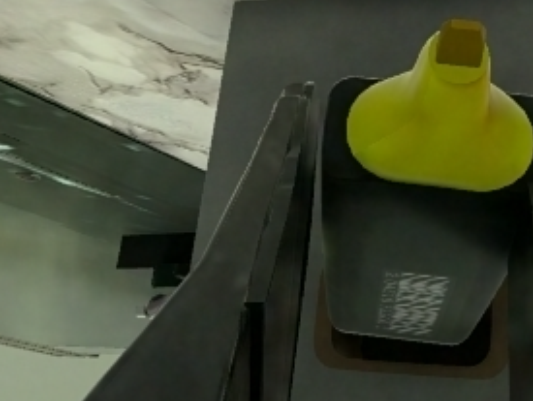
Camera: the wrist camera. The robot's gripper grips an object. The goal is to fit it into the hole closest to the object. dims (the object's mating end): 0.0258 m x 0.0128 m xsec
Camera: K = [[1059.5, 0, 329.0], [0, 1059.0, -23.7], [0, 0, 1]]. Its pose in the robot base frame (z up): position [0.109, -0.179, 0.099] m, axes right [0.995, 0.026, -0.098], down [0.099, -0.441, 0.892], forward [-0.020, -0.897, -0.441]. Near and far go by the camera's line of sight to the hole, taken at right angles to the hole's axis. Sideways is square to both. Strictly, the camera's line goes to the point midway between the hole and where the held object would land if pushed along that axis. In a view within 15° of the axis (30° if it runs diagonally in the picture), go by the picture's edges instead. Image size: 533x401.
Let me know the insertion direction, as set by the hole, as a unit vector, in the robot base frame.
[0.40, -0.92, 0.00]
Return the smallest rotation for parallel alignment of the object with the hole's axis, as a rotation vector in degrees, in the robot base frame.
[6, 3, 22]
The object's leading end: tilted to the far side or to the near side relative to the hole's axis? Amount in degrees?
17° to the far side
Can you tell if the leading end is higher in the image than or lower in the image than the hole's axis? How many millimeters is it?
0 mm
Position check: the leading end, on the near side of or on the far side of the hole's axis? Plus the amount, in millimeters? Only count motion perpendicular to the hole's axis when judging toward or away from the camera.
0 mm
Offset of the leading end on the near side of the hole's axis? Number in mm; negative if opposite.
0
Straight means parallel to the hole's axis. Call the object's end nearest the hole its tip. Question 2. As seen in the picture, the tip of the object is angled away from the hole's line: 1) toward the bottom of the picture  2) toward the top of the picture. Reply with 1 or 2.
1
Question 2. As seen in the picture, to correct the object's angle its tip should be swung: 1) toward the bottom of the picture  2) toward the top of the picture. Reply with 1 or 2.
2
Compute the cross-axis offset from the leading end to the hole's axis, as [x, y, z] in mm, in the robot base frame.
[0.0, 0.0, 0.1]
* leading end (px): (399, 306)
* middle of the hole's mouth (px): (410, 313)
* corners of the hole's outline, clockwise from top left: (338, 262), (493, 267), (489, 368), (328, 357)
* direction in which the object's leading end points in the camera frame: [-0.01, 0.54, 0.84]
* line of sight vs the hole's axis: 21°
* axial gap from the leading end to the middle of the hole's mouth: 6 mm
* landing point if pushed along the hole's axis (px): (410, 312)
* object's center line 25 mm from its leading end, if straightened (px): (348, 276)
